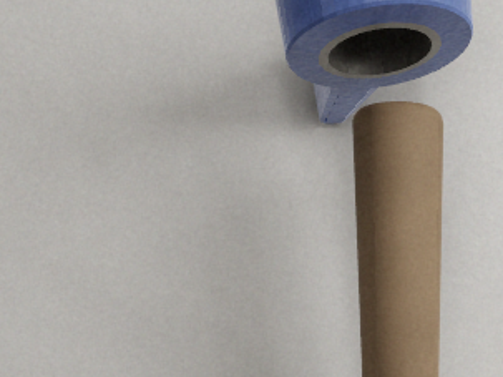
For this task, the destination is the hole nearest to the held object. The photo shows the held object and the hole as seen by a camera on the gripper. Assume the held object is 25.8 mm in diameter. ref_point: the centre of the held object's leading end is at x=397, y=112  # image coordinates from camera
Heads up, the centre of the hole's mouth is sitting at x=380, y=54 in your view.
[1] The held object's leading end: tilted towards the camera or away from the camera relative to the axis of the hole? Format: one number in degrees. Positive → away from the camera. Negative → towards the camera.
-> 0
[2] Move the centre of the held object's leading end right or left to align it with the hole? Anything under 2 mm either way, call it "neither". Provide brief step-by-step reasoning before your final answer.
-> Leading end at x=397, y=112, hole at x=380, y=54
Gap along the axis ≈ 11.5 mm
Pushed straight in, it lands at x=392, y=64
Its miss has a component of 10.6 px right
Scale that way ≈ 3.77 px/mm
Offset = 10.6 / 3.77 = 2.8 mm
=> Left
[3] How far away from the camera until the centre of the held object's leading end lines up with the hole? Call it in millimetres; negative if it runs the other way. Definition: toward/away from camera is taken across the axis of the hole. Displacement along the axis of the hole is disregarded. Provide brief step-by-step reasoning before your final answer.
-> Leading end at x=397, y=112, hole at x=380, y=54
Gap along the axis ≈ 11.5 mm
Pushed straight in, it lands at x=392, y=64
Its miss has a component of 12.3 px away from the camera
Scale that way ≈ 1.56 px/mm
Offset = 12.3 / 1.56 = 7.9 mm
=> -7.9
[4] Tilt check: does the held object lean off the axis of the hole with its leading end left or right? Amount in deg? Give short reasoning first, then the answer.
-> Leading end at x=397, y=112
50 mm back along its center line: x=399, y=294
If it were straight, that would be at x=420, y=293
The difference has a component of 20.3 px left
At about 3.16 px/mm, that's 20.3 / 3.16 = 6.4 mm
Its tail end leans asin(6.4 / 50) = 7° that way, so its leading end points right
=> Right, 7°
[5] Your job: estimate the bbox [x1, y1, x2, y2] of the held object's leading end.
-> [353, 98, 442, 124]
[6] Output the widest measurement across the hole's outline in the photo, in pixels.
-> 105 px
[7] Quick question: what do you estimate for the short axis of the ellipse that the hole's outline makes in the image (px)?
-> 45 px
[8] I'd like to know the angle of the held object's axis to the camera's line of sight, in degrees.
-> 76°
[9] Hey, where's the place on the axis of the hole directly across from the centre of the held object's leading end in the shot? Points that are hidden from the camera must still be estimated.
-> x=386, y=105
